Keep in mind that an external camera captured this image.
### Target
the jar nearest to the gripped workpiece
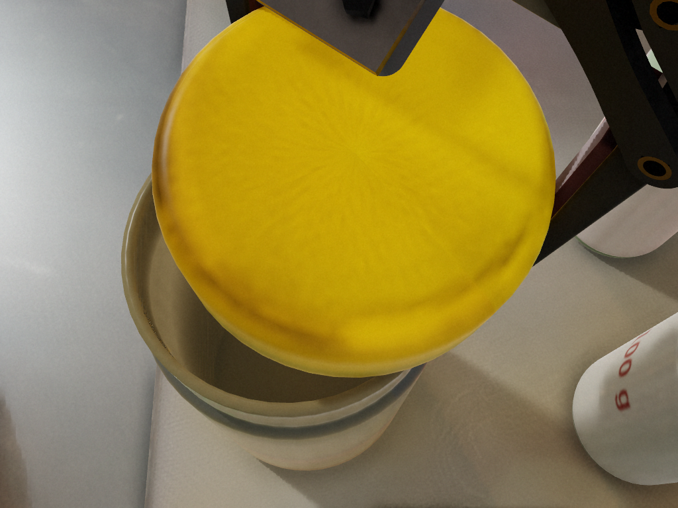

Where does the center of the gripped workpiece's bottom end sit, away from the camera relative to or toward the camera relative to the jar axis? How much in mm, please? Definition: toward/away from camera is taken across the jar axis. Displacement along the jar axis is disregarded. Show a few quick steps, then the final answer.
Lower end at (350, 199), jar at (288, 246)
Gap along the axis ≈ 4.7 mm
Pushed straight on, it lands at (350, 206)
Its miss has a component of 38.1 px away from the camera
Scale that way ≈ 3.52 px/mm
Offset = 38.1 / 3.52 = 10.8 mm
So: Away, 10.8 mm
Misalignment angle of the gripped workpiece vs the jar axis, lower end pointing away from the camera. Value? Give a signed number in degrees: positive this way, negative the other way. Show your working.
If it were straight, the gripped workpiece would be seen about 25° from end-on
It's seen about 22° from end-on
Its top leans 25 - 22 = 3° toward the camera, so its lower end points away from the camera
So: +3
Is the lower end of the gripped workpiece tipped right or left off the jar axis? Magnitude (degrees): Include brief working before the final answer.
Lower end at (350, 199)
20 mm back along its center line: (354, 167)
If it were straight, that would be at (352, 163)
The difference has a component of 1.1 px right
At about 4.29 px/mm, that's 1.1 / 4.29 = 0.3 mm
Its top leans asin(0.3 / 20) = 1° that way, so its lower end points left
So: Left, 1°
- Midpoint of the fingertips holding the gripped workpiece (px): (397, 165)
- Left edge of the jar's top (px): (120, 252)
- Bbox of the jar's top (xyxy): [120, 103, 452, 414]
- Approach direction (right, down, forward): [-0.01, 0.35, 0.94]
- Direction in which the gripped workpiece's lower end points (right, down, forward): [-0.03, 0.30, 0.95]
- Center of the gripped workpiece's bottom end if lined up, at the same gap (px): (287, 240)
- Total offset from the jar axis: 19.7 mm
